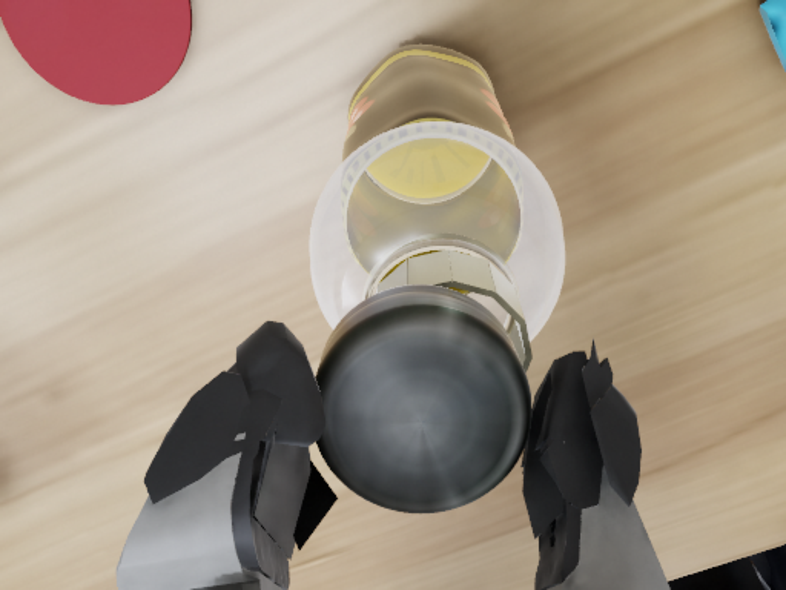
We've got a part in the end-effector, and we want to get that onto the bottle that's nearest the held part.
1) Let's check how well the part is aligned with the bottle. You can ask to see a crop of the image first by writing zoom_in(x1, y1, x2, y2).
zoom_in(260, 160, 630, 530)
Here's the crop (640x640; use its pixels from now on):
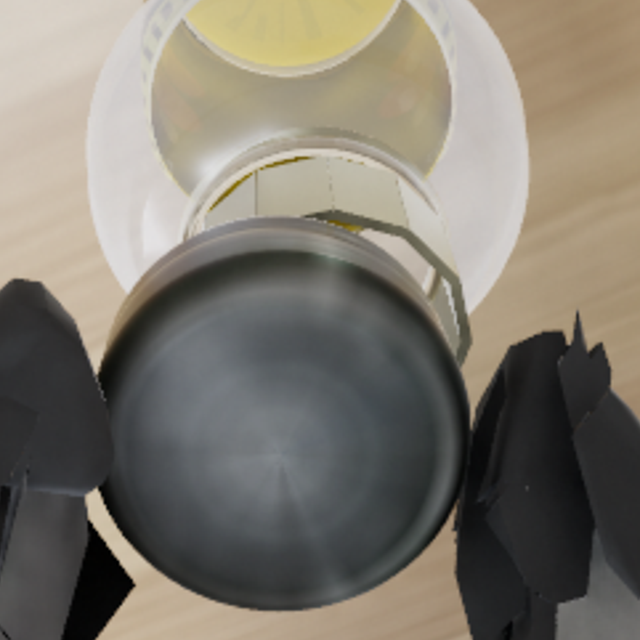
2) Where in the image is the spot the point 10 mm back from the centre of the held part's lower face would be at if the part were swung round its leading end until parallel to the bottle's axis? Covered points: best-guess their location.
(277, 432)
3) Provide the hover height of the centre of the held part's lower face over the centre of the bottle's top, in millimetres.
6.0
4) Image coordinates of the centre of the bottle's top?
(326, 339)
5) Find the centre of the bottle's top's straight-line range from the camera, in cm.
14.7 cm
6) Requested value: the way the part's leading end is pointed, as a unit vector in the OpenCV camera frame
[0.01, -0.26, 0.97]
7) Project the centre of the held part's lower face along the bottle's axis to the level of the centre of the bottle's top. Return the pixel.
(275, 354)
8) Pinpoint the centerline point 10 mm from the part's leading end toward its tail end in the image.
(278, 415)
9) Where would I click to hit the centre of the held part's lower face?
(276, 381)
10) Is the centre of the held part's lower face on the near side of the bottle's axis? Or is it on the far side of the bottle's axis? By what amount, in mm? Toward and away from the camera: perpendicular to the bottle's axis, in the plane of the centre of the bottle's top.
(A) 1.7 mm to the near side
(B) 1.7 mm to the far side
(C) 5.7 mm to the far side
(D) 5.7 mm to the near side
B
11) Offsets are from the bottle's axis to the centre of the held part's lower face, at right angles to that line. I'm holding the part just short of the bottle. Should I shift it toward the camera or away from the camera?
I should shift it toward the camera.
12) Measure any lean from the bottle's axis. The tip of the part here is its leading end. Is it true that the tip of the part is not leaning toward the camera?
Yes
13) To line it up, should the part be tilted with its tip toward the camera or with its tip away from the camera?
Tilt it 12.2° with its tip toward the camera.
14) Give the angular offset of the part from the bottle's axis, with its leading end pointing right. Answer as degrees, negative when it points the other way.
-1.2
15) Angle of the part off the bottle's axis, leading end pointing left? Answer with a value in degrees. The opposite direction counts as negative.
1.2
